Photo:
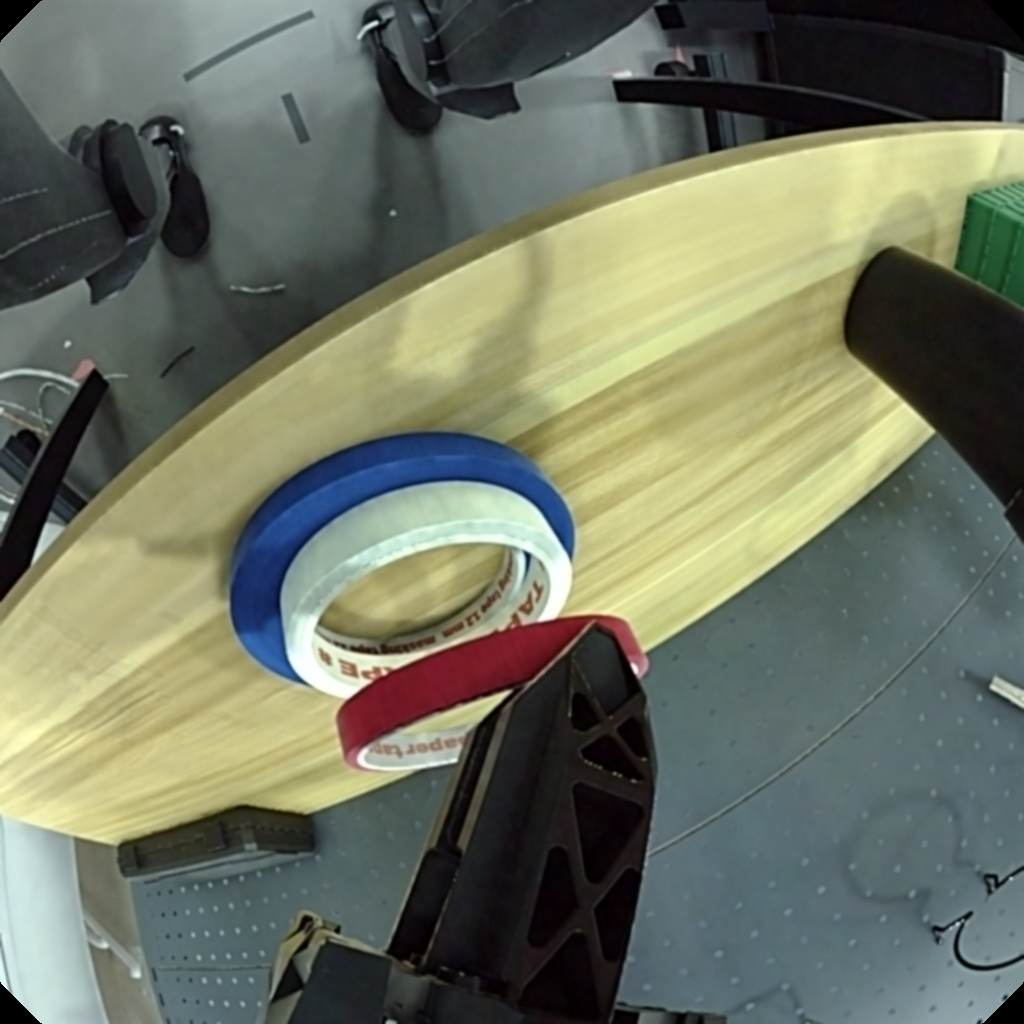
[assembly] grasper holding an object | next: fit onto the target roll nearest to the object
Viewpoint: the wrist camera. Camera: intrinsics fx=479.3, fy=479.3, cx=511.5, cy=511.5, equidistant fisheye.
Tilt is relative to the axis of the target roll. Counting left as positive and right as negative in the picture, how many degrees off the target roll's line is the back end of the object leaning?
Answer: 4°

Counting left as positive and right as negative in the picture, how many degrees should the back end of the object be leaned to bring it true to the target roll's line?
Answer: -4°

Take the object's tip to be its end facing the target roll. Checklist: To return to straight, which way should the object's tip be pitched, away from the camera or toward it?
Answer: The tip should be pitched 7° away from the camera.

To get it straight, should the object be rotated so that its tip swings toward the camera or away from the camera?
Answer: Away from the camera
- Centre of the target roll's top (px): (440, 631)
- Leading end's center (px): (488, 690)
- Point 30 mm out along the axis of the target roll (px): (475, 719)
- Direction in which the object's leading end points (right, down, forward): [-0.33, -0.76, 0.56]
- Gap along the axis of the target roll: 23.2 mm
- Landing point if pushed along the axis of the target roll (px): (460, 624)
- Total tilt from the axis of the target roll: 8°
